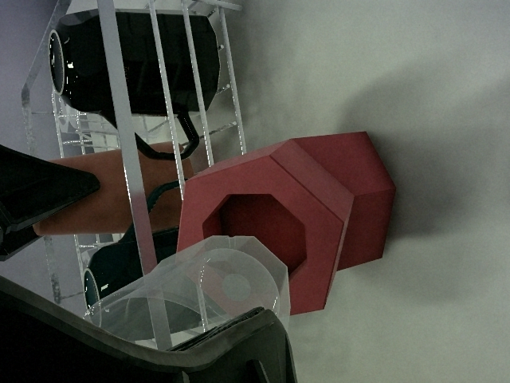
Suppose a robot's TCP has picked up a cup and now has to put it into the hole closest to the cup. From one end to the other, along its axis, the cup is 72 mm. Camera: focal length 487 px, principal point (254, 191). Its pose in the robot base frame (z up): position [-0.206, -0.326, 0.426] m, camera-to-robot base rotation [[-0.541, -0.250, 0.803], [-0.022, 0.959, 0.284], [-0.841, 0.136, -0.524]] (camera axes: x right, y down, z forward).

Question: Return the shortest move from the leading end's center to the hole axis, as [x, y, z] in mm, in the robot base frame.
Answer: [2.3, -5.1, 1.9]
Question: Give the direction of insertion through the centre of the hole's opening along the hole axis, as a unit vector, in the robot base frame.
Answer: [0.65, 0.00, -0.76]
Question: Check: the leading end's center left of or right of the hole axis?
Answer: right
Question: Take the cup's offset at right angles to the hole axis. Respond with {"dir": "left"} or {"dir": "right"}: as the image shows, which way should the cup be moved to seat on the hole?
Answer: {"dir": "left"}
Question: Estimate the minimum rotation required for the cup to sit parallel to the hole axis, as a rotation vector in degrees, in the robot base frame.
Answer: [0, 0, 0]
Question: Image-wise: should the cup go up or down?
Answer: Up
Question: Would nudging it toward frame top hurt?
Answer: No
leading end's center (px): (238, 284)
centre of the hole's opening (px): (253, 245)
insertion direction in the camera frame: [0.29, -0.27, 0.92]
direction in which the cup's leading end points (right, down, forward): [0.28, -0.26, 0.92]
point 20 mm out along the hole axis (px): (240, 261)
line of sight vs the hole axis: 28°
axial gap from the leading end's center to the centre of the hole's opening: 31.7 mm
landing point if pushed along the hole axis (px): (259, 255)
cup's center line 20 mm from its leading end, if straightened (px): (221, 307)
